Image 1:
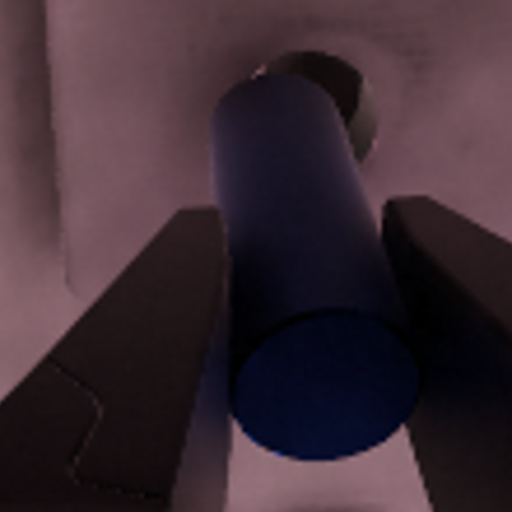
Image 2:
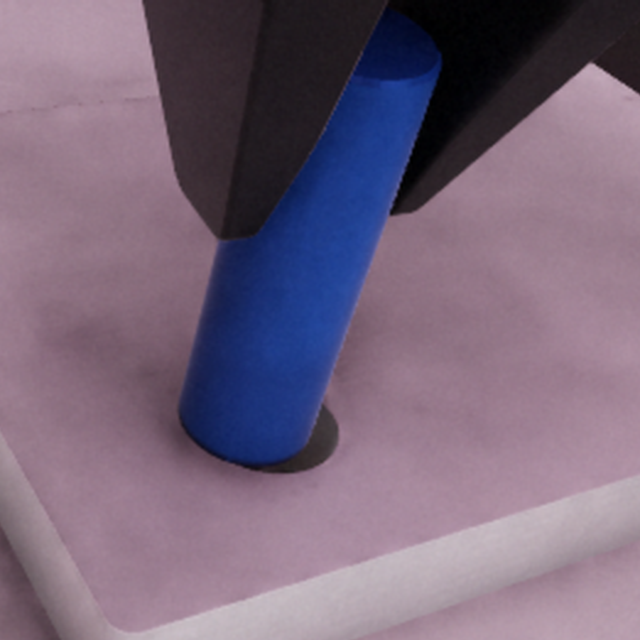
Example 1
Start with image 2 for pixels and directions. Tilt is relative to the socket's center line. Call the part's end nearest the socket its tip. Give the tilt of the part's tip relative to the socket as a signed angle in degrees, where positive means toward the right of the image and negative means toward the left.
-4°

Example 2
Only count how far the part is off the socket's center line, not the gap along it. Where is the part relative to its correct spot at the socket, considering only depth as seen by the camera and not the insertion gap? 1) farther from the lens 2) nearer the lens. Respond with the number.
2

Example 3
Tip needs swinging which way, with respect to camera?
Toward the camera.

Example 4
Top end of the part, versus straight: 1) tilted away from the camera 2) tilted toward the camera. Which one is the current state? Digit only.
2

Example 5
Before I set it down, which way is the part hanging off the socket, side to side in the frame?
Left
